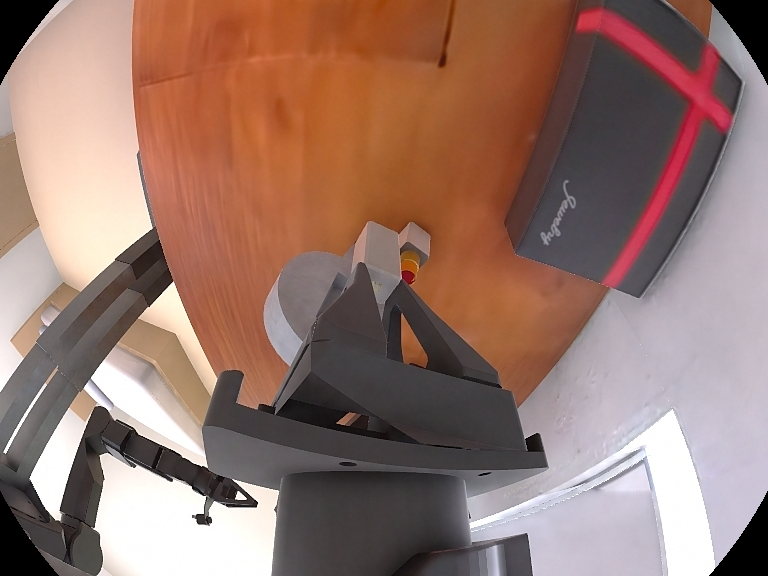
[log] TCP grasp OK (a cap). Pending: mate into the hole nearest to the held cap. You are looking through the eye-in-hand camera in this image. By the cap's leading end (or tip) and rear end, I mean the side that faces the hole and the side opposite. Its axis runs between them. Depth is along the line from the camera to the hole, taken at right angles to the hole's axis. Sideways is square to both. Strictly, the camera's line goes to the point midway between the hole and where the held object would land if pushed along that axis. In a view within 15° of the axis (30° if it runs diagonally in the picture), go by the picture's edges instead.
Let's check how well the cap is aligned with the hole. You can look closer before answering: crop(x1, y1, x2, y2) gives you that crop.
crop(270, 230, 420, 380)
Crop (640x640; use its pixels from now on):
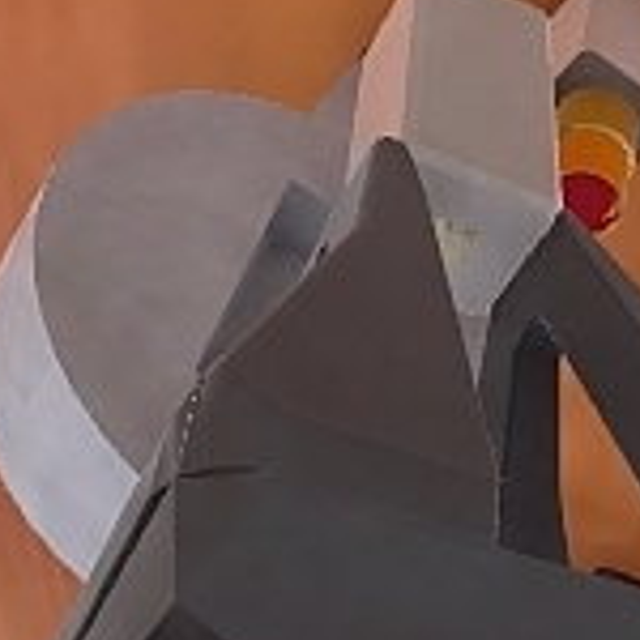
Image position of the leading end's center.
(416, 187)
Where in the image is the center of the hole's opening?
(311, 311)
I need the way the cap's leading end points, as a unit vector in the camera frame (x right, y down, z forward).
[-0.47, 0.66, 0.59]
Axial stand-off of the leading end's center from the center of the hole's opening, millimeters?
24.8 mm
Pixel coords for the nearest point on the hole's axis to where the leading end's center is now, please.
(403, 209)
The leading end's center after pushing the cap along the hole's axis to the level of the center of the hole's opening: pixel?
(325, 288)
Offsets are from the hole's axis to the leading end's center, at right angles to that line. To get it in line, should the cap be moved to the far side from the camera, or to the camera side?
To the camera side, 5.8 mm.
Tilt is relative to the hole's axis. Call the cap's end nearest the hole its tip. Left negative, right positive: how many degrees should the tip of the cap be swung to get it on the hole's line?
-8°
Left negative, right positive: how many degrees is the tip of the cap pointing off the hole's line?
8°
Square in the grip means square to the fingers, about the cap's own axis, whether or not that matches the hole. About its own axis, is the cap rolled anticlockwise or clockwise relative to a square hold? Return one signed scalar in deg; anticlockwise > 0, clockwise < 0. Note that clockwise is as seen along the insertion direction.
0
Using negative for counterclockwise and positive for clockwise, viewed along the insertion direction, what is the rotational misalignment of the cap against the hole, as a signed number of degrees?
-10°
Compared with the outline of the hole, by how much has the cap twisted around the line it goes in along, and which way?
Anticlockwise, 10°.
